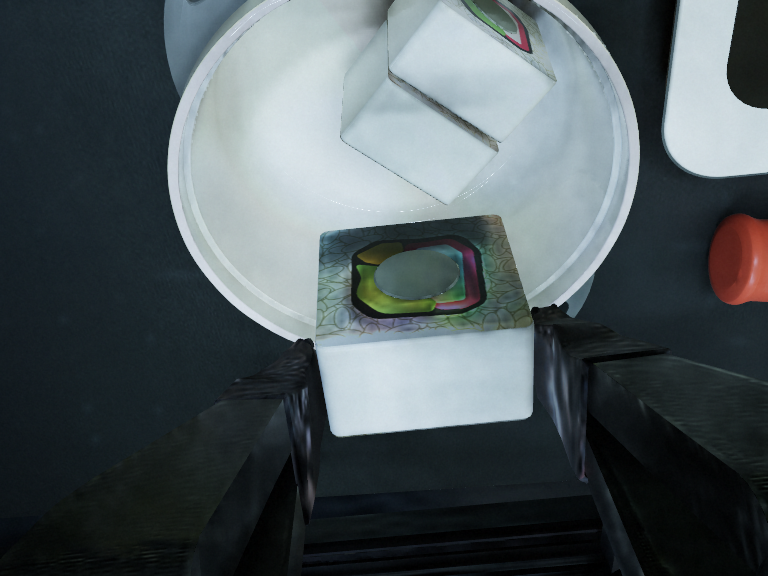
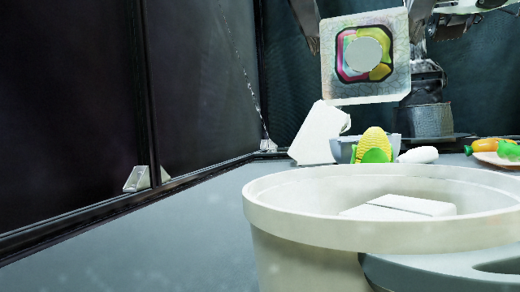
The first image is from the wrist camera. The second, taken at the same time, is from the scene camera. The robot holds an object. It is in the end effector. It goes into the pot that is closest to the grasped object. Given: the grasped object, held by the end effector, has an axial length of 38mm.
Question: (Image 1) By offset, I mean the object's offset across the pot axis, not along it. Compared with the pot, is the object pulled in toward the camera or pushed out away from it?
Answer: Pulled in
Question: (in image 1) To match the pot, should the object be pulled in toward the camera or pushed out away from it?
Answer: Pushed out
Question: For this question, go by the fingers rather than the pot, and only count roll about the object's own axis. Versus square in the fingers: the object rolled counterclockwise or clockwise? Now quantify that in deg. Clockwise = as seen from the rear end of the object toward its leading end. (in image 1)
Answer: 0°
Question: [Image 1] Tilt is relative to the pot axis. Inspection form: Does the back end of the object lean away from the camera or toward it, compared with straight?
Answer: The back end leans 5° toward the camera.
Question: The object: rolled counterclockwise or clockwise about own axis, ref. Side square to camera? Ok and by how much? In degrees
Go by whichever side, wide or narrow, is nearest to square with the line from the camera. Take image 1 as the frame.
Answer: clockwise, 2°
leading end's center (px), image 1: x=413, y=265
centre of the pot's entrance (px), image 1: x=404, y=195
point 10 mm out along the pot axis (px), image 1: x=407, y=218
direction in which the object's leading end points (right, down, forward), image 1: [-0.04, -0.58, 0.82]
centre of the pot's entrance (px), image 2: x=368, y=180
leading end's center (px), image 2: x=363, y=100
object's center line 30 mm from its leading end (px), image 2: x=361, y=38
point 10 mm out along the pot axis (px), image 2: x=367, y=158
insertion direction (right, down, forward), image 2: [0.07, 1.00, 0.06]
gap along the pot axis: 37.0 mm
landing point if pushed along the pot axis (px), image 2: x=367, y=177
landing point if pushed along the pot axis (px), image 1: x=404, y=172
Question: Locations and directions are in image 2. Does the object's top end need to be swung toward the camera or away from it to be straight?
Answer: The top end needs to be swung toward the camera.
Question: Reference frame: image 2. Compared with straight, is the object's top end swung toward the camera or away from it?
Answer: The top end is swung away from the camera.
